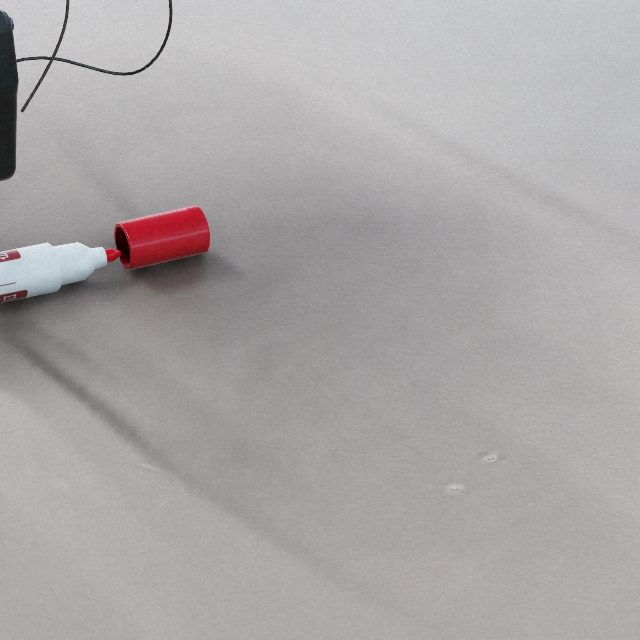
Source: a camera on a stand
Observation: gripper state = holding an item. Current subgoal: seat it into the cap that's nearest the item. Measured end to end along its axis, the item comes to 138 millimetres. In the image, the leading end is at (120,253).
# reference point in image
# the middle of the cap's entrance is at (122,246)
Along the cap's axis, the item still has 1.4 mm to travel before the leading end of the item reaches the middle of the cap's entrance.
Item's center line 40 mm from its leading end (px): (7,276)
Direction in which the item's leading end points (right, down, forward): [0.90, -0.20, 0.38]
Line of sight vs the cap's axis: 73°
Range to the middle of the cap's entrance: 75.7 cm
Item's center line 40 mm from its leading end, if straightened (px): (7,278)
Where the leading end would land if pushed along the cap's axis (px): (124,252)

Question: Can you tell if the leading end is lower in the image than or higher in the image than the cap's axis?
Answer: Lower

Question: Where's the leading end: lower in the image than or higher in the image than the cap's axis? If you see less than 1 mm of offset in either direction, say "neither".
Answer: Lower
